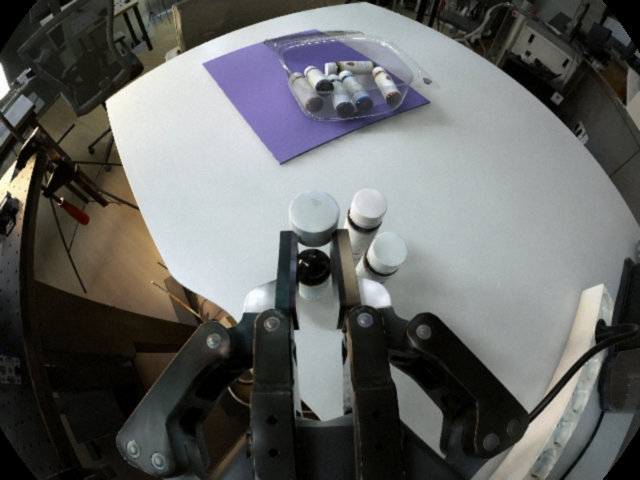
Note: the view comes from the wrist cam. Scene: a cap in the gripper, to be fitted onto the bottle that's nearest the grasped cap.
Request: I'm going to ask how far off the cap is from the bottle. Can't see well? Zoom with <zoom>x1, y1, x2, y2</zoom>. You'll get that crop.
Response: <zoom>240, 190, 360, 310</zoom>
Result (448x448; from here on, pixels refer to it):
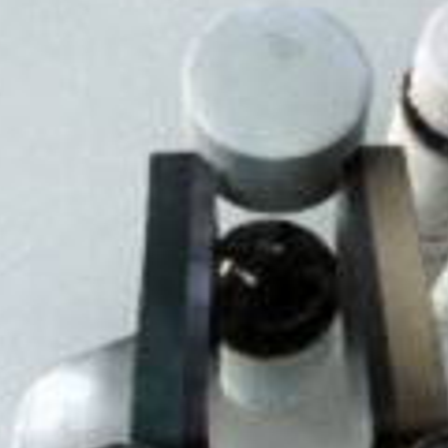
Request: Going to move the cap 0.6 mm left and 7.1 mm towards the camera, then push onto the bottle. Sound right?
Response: Not yet. Tilt the cap's rear end 3° towards the camera, pivoting on its bottom. Then make that move, and guide it straight on.
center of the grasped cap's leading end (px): (275, 135)
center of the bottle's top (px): (270, 269)
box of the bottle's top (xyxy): [216, 219, 323, 321]
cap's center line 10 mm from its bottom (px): (276, 92)
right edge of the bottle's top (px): (324, 269)
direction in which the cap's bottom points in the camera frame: [-0.03, 0.44, 0.90]
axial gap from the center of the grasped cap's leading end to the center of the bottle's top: 31.5 mm
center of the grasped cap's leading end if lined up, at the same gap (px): (270, 189)
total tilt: 3°
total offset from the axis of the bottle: 7.1 mm
